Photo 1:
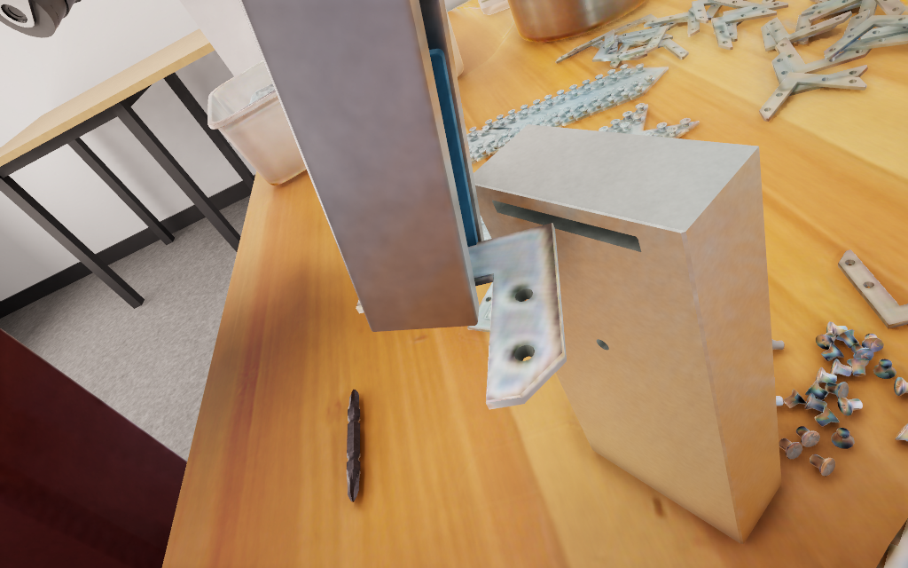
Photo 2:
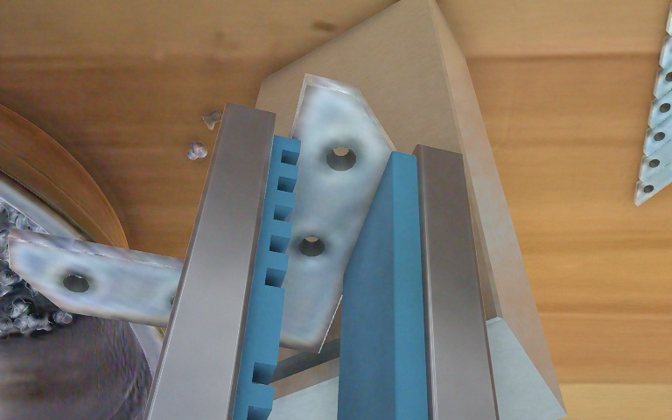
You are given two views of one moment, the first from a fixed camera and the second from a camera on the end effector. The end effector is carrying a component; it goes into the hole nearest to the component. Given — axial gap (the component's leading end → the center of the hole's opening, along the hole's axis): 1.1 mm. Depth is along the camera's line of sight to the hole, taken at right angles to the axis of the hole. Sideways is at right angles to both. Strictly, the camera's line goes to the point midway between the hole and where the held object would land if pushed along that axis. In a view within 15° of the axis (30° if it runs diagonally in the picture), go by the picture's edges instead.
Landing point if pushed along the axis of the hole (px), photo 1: [556, 222]
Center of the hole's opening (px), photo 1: [557, 223]
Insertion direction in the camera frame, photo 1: [0.68, -0.66, 0.32]
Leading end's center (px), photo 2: [319, 349]
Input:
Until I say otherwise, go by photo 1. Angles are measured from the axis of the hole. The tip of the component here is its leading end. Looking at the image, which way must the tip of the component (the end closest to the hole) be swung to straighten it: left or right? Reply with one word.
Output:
left
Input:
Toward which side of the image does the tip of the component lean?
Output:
Right
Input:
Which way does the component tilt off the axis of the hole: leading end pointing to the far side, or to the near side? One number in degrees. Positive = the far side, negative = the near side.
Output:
1
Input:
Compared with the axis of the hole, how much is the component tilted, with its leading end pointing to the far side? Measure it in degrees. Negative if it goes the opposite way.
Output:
1
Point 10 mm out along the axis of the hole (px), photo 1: [528, 252]
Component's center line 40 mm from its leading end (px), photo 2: [151, 169]
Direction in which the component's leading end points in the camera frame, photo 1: [0.72, -0.61, 0.32]
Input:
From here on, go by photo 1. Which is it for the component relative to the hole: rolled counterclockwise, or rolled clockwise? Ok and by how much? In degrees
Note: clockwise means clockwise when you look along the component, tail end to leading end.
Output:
Counterclockwise, 1°
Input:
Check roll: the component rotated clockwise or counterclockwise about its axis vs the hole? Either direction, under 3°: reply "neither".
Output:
neither
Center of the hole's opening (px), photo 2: [322, 353]
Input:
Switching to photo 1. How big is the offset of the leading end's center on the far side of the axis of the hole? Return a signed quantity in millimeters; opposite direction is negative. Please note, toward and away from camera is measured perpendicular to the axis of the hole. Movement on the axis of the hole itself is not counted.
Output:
0.1
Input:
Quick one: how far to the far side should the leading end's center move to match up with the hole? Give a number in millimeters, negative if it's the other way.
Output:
-0.1
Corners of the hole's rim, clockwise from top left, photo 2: [220, 384], [439, 297], [441, 317], [216, 404]
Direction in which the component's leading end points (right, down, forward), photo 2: [0.50, 0.66, 0.56]
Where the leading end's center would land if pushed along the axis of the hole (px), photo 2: [323, 353]
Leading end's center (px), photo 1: [553, 225]
